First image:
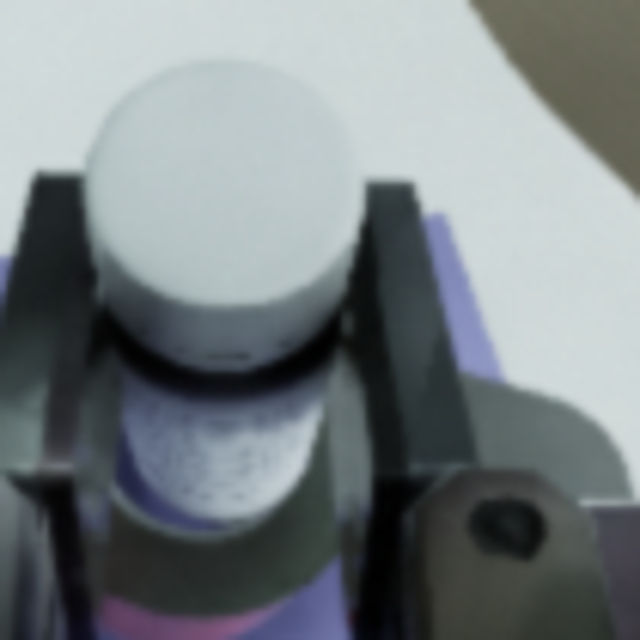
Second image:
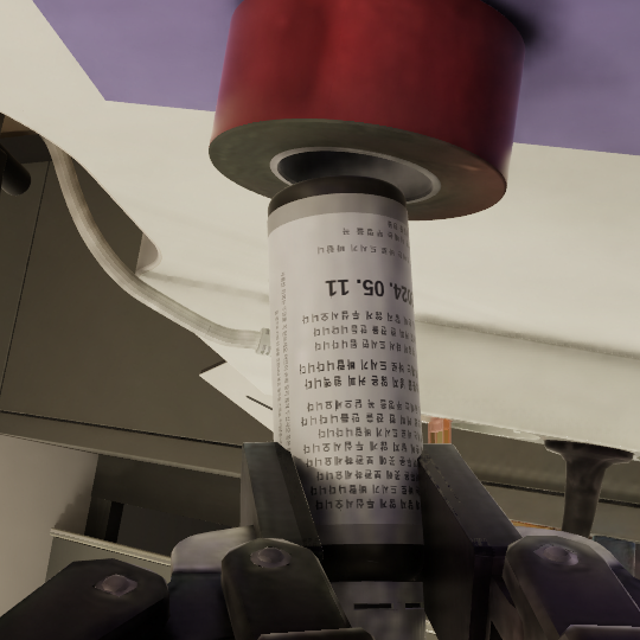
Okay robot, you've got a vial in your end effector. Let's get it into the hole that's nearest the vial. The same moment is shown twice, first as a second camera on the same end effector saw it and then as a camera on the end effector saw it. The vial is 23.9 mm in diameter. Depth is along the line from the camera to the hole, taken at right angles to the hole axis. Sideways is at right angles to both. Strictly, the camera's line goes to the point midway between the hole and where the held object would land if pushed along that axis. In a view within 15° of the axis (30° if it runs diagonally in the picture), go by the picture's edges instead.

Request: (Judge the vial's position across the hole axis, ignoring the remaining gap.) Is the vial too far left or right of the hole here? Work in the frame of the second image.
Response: left
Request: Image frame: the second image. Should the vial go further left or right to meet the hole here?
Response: right
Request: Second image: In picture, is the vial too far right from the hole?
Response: No
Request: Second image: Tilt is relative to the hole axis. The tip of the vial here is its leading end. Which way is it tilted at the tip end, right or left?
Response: left
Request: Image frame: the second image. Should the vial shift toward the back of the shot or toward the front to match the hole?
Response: Toward the back
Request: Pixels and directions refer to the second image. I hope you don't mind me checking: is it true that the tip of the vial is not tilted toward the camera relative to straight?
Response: Yes
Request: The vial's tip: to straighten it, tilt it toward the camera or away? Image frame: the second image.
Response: Toward, by 5.3°.
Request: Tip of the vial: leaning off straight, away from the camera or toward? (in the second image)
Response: Away
